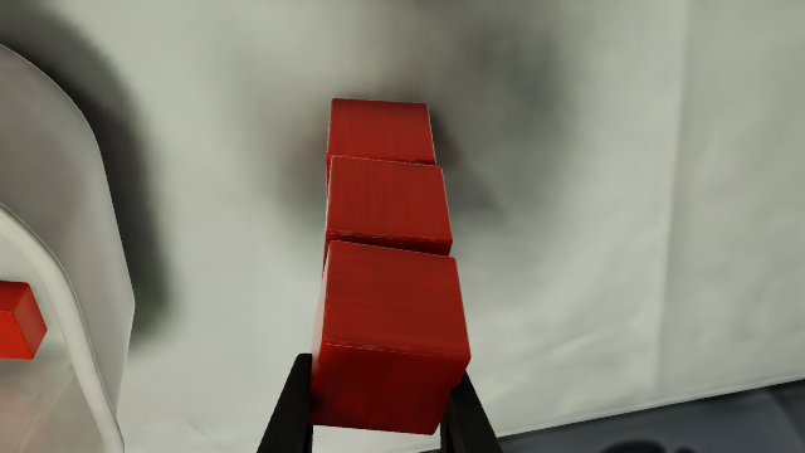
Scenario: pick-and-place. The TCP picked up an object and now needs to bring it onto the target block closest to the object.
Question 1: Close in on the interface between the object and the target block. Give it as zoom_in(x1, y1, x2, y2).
zoom_in(260, 163, 550, 453)
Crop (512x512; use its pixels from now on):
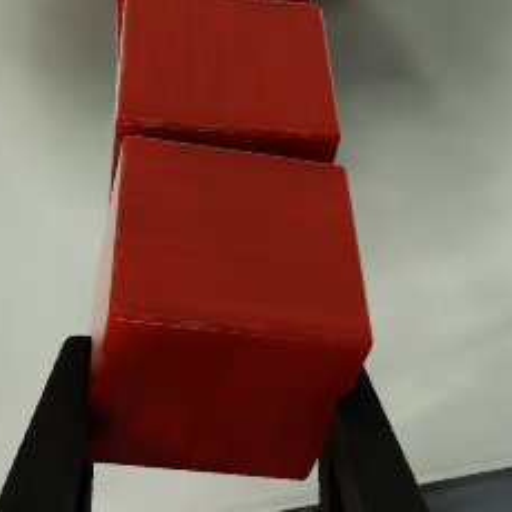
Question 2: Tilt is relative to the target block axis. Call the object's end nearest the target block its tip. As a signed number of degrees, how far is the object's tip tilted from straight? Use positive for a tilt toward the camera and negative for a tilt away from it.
-3°
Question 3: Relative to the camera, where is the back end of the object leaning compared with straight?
Toward the camera
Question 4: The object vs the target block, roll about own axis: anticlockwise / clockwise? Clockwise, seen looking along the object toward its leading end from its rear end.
Clockwise
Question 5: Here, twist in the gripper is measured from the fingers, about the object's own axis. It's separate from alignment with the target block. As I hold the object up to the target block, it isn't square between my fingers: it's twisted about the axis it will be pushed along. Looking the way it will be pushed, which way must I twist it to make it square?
Counterclockwise
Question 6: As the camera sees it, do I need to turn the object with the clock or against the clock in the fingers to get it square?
against
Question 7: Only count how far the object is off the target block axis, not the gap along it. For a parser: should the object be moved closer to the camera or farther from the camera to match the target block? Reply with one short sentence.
It should be moved closer to the camera.
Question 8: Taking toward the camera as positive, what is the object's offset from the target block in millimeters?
-1.6 mm
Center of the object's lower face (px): (215, 224)
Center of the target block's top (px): (216, 204)
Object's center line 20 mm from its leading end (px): (217, 335)
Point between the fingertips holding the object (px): (208, 356)
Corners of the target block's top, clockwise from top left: (115, 118), (344, 136), (302, 277), (102, 265)
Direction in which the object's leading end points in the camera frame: [-0.04, -0.65, 0.76]
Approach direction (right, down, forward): [-0.05, -0.68, 0.73]
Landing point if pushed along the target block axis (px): (215, 211)
